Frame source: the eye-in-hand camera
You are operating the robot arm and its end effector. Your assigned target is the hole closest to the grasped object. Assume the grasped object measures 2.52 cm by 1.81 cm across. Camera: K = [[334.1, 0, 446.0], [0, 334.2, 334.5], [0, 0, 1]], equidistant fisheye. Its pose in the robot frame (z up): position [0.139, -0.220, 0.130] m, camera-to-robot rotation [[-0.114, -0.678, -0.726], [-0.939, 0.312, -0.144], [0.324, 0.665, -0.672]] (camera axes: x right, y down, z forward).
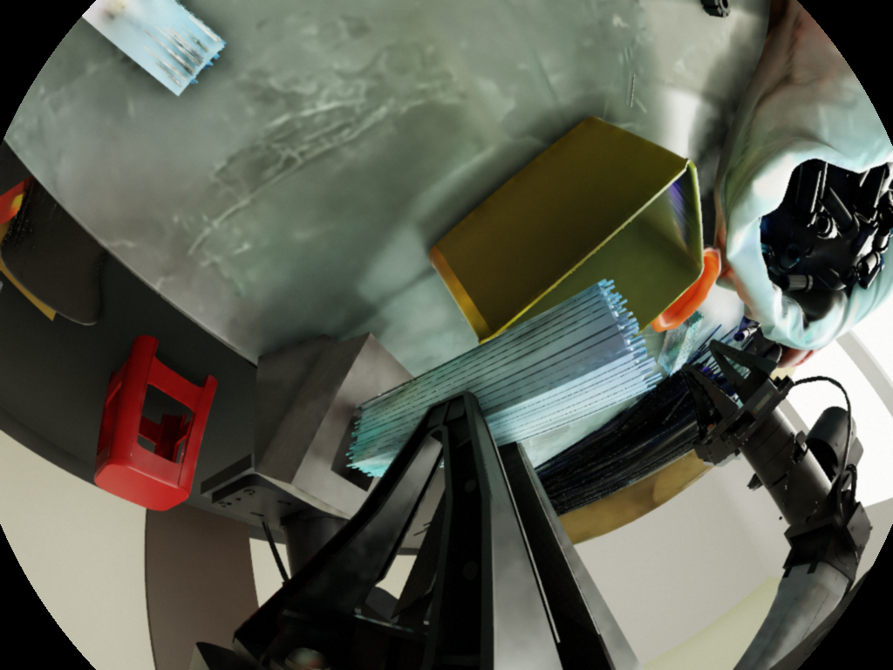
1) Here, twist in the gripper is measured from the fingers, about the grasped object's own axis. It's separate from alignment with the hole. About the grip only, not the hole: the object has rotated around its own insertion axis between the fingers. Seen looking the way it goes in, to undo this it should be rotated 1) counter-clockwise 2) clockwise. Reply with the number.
2
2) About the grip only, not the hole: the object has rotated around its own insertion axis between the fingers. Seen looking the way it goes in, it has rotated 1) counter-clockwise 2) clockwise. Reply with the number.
1
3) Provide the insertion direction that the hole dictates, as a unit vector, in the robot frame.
[-0.47, 0.72, -0.50]
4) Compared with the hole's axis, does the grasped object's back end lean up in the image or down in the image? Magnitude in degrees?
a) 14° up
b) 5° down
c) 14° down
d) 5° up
a
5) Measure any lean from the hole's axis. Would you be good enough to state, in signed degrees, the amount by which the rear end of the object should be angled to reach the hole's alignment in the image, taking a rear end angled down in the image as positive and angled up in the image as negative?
+14°
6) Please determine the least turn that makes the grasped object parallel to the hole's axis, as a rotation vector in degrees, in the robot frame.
[-11, -9, -3]
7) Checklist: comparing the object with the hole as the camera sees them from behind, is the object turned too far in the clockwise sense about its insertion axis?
No
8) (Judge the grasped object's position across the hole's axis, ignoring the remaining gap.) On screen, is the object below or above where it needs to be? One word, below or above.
above
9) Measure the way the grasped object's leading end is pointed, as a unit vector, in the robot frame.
[-0.57, 0.77, -0.28]
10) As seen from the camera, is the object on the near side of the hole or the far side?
near
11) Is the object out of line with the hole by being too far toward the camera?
Yes
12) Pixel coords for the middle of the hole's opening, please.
(362, 449)
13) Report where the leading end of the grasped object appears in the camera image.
(367, 444)
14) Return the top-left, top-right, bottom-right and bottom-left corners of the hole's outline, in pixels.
(358, 404), (392, 432), (367, 492), (327, 468)
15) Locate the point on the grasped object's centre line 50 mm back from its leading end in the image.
(475, 401)
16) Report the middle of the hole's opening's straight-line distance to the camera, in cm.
13.2 cm
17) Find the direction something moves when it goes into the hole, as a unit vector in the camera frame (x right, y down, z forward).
[-0.79, 0.21, 0.58]
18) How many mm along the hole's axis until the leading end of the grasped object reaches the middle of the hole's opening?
4.1 mm
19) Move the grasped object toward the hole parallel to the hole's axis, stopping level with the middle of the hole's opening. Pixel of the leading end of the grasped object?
(360, 443)
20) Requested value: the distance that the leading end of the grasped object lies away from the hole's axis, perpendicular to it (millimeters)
2.1 mm
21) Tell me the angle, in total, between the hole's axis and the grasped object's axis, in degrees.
14°
